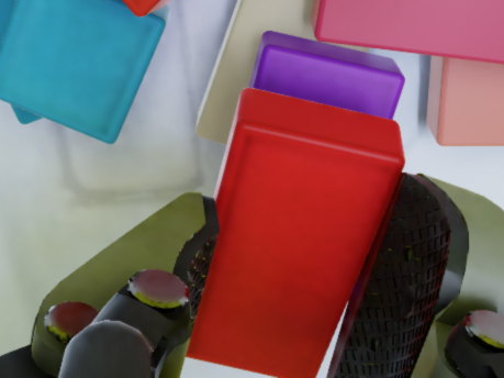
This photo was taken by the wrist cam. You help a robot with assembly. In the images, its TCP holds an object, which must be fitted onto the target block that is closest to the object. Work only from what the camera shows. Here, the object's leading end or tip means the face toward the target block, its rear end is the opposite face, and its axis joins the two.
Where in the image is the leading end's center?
(281, 225)

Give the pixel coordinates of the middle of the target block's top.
(298, 192)

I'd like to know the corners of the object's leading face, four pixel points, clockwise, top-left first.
(242, 83), (401, 119), (313, 340), (183, 311)

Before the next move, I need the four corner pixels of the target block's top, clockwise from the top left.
(263, 42), (410, 76), (328, 323), (198, 295)

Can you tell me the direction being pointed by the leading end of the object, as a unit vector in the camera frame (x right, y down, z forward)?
[0.11, -0.53, 0.84]

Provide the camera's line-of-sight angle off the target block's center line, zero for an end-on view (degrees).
27

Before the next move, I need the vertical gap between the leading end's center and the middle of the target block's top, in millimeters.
11.4

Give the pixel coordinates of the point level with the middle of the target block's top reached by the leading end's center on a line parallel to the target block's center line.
(279, 199)

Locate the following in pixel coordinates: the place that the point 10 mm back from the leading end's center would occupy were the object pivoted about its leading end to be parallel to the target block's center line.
(283, 250)

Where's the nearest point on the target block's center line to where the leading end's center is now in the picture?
(301, 217)

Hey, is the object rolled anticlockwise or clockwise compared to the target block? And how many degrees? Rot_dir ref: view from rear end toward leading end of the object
0 deg

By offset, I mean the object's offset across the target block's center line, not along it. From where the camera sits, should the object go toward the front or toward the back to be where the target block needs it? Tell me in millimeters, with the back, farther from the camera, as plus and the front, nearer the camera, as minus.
-1.2 mm

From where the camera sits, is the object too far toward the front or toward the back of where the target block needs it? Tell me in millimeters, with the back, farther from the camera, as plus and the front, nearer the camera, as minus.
+1.2 mm

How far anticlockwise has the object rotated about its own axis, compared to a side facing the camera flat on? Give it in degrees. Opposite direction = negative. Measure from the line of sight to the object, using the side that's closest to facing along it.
-12

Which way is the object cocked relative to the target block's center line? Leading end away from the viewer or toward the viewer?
toward

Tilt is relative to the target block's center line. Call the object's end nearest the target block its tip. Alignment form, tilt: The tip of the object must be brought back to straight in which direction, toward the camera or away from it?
The tip must be brought back 11° away from the camera.

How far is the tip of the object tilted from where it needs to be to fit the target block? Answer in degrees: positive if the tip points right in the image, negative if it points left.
+5°

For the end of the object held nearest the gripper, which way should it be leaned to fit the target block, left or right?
right

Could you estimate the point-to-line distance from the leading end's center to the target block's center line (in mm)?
4.3
